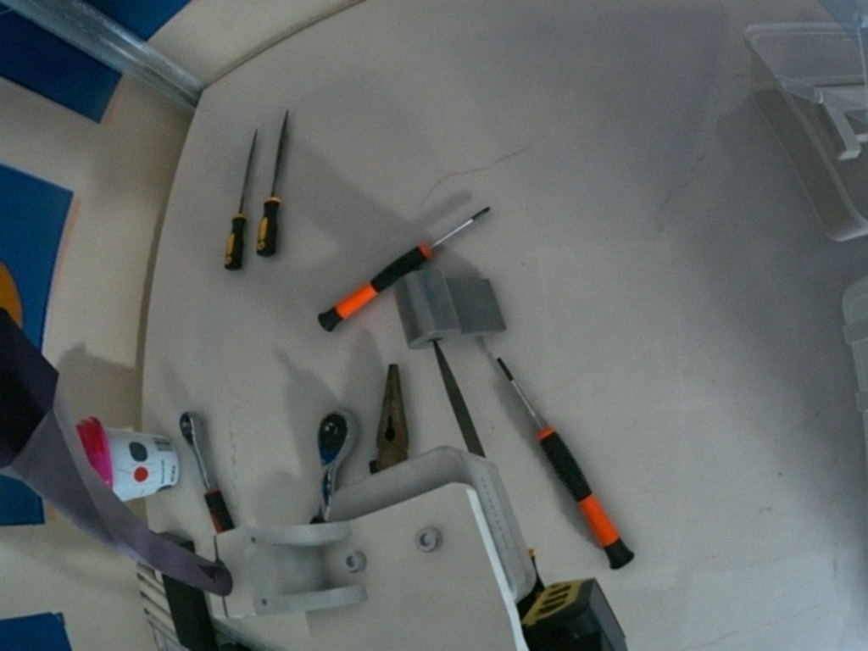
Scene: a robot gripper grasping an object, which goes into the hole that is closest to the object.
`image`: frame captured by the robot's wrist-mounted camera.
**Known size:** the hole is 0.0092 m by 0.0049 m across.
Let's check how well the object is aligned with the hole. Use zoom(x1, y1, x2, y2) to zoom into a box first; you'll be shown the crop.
zoom(400, 300, 500, 400)
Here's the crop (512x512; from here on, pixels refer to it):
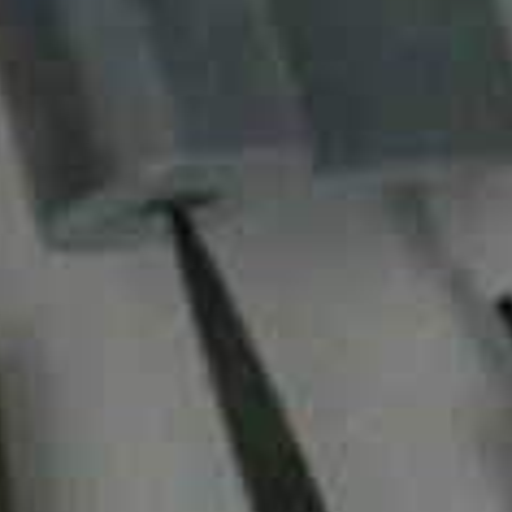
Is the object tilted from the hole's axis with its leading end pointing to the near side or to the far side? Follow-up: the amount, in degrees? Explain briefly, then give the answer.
If it were straight, the object would be seen about 76° from end-on
It's seen about 66° from end-on
Its back end leans 76 - 66 = 10° to the near side, so its leading end points to the far side
=> 10° to the far side
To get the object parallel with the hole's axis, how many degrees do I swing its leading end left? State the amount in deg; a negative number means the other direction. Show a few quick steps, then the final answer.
Leading end at [176, 212]
20 mm back along its center line: [241, 384]
If it were straight, that would be at [230, 396]
The difference has a component of 13.4 px right
At about 10.0 px/mm, that's 13.4 / 10.0 = 1.3 mm
Its back end leans asin(1.3 / 20) = 4° that way, so its leading end points left
=> -4
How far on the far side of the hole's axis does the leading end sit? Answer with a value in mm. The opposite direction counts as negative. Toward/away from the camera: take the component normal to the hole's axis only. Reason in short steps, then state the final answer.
Leading end at [176, 212], hole at [177, 203]
Gap along the axis ≈ 2.3 mm
Pushed straight in, it lands at [170, 191]
Its miss has a component of 13.7 px to the near side
Scale that way ≈ 2.44 px/mm
Offset = 13.7 / 2.44 = 5.6 mm
=> -5.6
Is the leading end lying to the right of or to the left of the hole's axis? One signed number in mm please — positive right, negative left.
-0.4
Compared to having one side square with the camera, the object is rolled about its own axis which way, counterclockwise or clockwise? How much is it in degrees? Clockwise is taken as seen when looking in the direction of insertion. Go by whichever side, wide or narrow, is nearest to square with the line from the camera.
Hard to tell from this view: somewhere between 63° clockwise and 29° clockwise. I'd look again from closer, or from another side.
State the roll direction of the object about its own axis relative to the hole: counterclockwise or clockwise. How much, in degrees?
Unclear from this view: somewhere between 15° clockwise and 19° counterclockwise. A closer look or another angle would help.
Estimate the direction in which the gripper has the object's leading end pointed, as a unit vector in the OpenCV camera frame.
[-0.32, -0.84, 0.43]
